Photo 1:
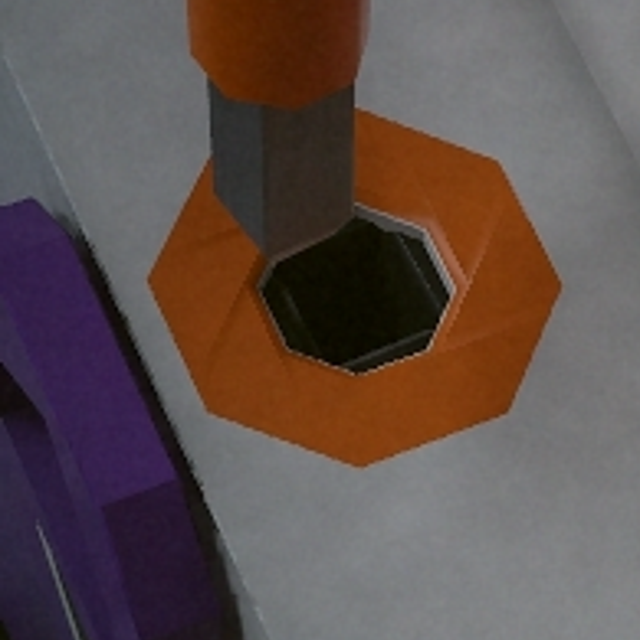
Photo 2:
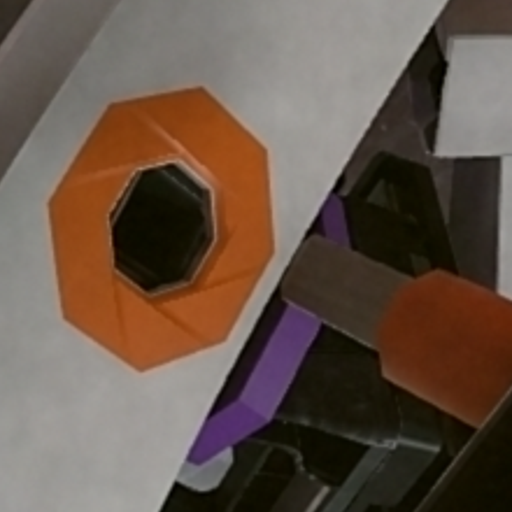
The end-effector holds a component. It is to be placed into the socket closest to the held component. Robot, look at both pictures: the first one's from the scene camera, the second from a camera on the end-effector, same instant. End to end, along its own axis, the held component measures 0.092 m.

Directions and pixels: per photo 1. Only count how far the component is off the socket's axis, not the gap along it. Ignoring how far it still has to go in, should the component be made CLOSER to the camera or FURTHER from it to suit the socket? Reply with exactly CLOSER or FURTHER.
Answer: FURTHER

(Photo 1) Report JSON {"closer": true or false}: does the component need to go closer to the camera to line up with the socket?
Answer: {"closer": false}

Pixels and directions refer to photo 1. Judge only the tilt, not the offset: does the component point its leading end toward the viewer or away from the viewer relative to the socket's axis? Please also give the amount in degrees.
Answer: 9° toward

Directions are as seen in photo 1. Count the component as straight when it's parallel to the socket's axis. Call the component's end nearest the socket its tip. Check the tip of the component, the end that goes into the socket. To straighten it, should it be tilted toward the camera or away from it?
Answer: Away from it

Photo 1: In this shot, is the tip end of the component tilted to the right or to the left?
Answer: It's tilted to the right.

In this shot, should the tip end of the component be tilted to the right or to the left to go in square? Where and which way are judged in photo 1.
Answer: It should be tilted to the left.
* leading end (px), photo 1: (284, 226)
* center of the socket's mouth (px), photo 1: (358, 282)
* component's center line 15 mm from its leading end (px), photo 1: (281, 106)
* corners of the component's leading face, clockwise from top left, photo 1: (223, 215), (298, 180), (345, 236), (270, 273)
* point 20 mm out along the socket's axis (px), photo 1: (370, 169)
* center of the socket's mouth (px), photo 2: (168, 228)
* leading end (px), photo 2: (307, 272)
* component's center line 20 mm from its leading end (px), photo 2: (413, 324)
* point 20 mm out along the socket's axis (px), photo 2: (269, 248)
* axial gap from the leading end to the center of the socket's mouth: 18.2 mm
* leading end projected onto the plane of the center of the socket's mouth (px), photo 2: (215, 252)
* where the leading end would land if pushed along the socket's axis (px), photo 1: (277, 327)

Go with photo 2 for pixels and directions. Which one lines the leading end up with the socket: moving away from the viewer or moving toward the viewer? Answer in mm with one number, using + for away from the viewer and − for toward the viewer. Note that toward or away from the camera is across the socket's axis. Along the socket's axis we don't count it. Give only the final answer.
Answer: -7.8

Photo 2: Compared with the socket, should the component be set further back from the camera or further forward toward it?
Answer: Further forward
